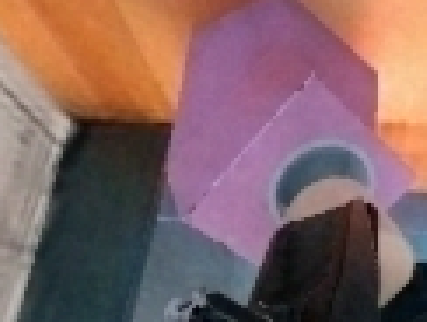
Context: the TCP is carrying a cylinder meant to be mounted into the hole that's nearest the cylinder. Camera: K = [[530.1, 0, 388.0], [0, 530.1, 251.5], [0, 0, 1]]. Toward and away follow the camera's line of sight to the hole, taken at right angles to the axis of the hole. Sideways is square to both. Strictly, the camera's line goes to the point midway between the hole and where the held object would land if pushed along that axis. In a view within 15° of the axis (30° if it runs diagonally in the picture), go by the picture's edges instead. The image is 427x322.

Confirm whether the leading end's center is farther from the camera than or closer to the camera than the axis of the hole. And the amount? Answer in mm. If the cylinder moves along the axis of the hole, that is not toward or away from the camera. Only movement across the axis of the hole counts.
6.1 mm farther
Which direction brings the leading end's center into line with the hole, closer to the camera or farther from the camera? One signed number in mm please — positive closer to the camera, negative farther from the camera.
+6.1
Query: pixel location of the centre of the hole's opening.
[324, 191]
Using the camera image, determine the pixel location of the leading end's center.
[330, 219]
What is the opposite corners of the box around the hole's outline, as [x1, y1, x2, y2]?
[275, 145, 369, 234]
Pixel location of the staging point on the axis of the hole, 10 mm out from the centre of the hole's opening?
[336, 207]
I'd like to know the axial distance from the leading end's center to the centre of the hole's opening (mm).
5.0
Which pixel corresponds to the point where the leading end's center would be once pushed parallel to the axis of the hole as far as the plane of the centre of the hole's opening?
[325, 211]
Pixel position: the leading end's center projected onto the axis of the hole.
[330, 199]
